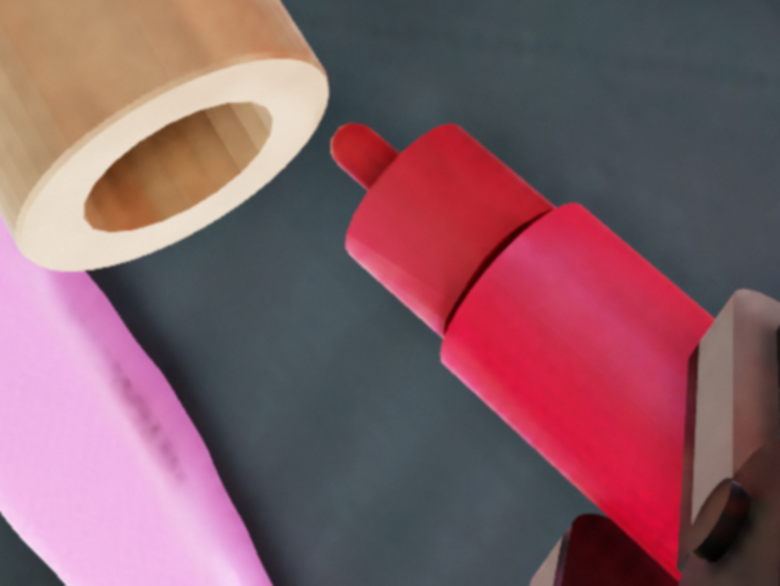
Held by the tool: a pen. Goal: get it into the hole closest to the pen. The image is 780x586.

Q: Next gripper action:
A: Swing the pen's back end 15° to the left and 2° further from the camera, pivoting on its leading end. Move the pen 13.6 mm to the left and 10.7 mm nearer to the camera. Then slide it straight in.
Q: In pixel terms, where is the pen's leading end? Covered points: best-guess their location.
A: [337, 131]
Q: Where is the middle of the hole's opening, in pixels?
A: [180, 168]
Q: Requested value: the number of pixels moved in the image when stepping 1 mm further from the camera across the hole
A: 4.6
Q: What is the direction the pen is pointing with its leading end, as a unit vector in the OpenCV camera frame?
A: [-0.72, -0.57, 0.39]
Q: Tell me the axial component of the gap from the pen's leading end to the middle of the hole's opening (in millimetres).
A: 0.6 mm
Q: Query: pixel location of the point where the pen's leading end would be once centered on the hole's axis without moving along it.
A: [183, 173]
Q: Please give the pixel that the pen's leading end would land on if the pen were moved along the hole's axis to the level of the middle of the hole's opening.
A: [334, 126]
